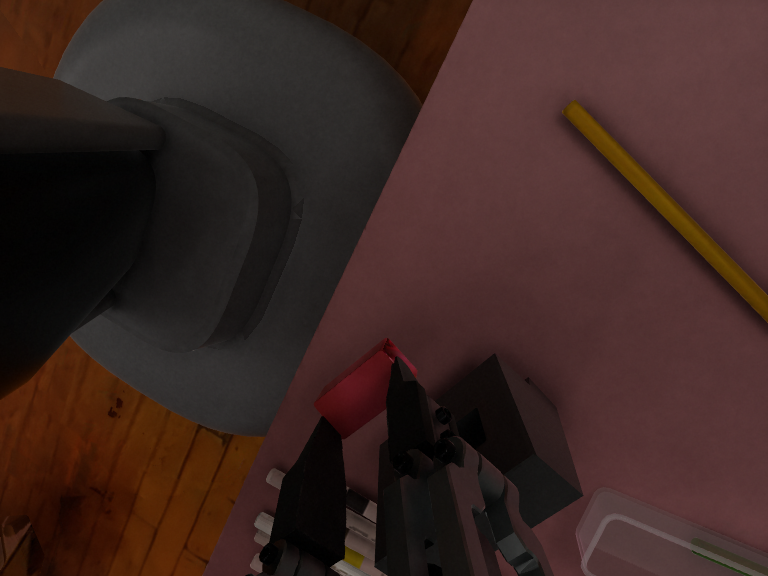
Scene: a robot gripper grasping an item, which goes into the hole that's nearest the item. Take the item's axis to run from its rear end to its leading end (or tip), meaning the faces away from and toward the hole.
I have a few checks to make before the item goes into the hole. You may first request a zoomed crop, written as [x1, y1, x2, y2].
[310, 330, 520, 540]
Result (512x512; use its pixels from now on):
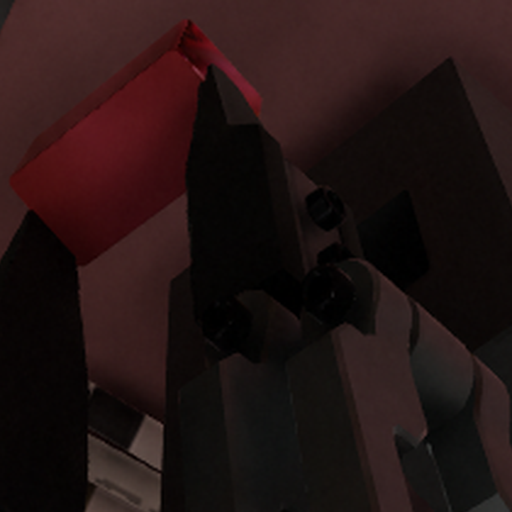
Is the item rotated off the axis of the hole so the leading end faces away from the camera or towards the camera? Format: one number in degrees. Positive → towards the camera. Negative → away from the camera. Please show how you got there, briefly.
If it were straight, the item would be seen about 66° from end-on
It's seen about 75° from end-on
Its rear end leans 75 - 66 = 9° away from the camera, so its leading end points towards the camera
Final answer: 9
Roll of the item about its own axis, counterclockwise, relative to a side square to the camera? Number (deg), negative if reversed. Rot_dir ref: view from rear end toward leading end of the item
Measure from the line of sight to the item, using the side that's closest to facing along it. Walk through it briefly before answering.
Across its leading end, its midline runs from (91, 247) to (262, 119)
Square to the camera, that would run from (87, 270) to (257, 103)
So it's rolled about 27° clockwise
Final answer: -27
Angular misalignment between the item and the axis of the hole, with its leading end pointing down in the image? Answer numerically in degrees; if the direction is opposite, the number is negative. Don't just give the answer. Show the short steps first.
Leading end at (174, 185)
20 mm back along its center line: (96, 99)
If it were straight, that would be at (87, 116)
The difference has a component of 18.7 px up in the image
At about 6.09 px/mm, that's 18.7 / 6.09 = 3.1 mm
Its rear end leans asin(3.1 / 20) = 9° that way, so its leading end points down in the image
Final answer: 9
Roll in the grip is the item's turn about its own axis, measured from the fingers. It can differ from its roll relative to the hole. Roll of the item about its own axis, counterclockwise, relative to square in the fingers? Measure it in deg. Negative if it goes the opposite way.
-1
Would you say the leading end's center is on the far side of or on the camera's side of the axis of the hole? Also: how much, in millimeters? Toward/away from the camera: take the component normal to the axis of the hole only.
Far side, 3.0 mm
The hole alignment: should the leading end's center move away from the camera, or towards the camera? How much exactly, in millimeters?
Towards, 3.0 mm
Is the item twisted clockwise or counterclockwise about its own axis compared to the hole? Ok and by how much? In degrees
0 deg
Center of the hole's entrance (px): (322, 298)
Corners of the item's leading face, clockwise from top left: (102, 223), (266, 99), (258, 141), (80, 273)
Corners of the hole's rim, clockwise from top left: (230, 322), (407, 186), (430, 269), (233, 414)
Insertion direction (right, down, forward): [0.72, 0.64, 0.25]
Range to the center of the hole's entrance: 20.2 cm
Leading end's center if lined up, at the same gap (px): (182, 187)
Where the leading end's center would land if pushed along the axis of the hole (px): (312, 295)
